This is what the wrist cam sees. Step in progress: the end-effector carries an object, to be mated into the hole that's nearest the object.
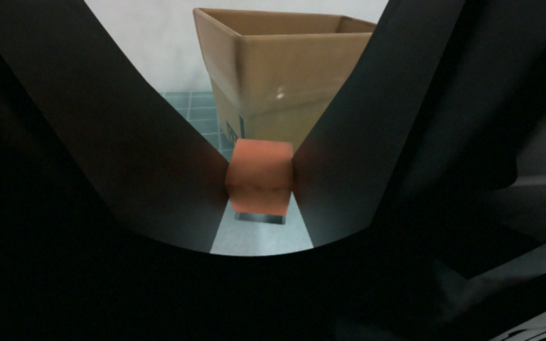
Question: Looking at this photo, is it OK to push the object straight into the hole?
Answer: No. Swing the object's rear end 3 degrees right and 3 degrees away from the camera, pivoting on its lower end. Then guide it straight in.

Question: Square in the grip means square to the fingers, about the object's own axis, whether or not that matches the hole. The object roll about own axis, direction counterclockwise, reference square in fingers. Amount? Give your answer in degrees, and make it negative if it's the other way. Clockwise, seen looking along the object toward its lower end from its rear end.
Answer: -8

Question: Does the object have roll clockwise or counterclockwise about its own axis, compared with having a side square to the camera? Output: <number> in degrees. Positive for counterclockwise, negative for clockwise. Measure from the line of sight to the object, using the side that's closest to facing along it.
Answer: -9

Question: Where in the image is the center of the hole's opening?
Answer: (262, 199)

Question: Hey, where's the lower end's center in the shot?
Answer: (262, 191)

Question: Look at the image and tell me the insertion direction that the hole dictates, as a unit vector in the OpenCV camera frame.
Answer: [-0.08, 0.65, 0.76]

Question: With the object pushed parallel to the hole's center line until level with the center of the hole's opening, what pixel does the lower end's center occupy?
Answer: (262, 200)
